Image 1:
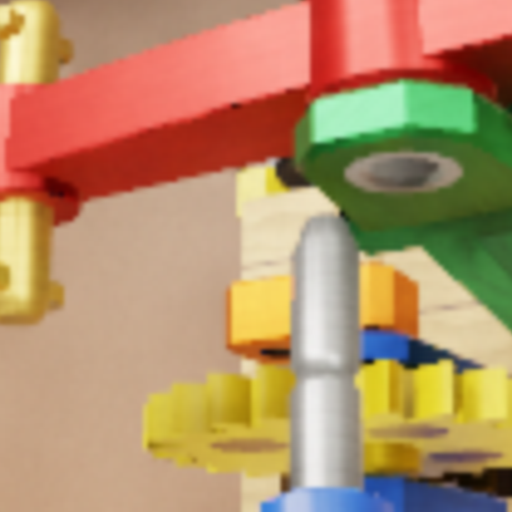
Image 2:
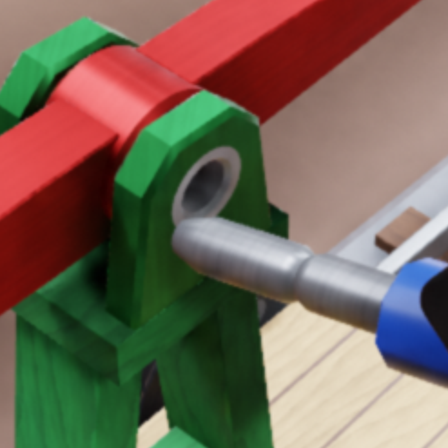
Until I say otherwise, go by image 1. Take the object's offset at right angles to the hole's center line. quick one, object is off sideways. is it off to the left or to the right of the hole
to the left
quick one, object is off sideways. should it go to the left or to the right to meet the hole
to the right
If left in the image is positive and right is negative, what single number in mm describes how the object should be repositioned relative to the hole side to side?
-8.1 mm
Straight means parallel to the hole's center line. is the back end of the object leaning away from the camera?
no
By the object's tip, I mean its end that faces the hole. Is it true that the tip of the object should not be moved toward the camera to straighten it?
No
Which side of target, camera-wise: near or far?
Far.
